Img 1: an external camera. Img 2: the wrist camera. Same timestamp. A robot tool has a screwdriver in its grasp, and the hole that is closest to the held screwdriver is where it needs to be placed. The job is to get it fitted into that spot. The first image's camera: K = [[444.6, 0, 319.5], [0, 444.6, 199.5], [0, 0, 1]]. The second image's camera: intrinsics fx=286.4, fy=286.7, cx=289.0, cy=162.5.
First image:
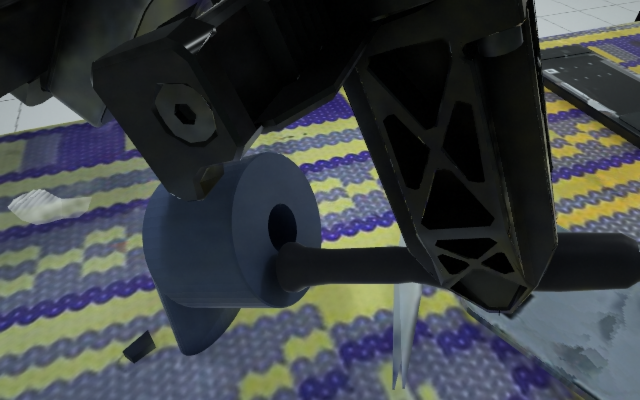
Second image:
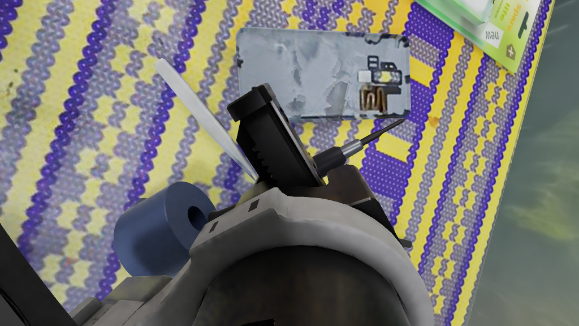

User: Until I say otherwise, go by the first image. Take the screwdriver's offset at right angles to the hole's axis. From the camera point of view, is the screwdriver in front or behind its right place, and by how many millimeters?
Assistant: In front, 3.0 mm
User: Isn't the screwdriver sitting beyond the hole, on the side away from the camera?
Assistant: No
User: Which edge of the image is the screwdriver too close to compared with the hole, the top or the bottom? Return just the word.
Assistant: bottom
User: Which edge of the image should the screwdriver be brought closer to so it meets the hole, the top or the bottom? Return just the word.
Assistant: top
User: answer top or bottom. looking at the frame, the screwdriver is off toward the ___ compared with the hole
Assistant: bottom
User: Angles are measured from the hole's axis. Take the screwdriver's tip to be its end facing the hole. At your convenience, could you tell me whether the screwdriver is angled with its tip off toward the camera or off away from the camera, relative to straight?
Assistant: Toward
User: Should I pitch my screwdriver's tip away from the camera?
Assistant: Yes.
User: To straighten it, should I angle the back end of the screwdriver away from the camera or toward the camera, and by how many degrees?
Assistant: Toward the camera, 1.5 degrees
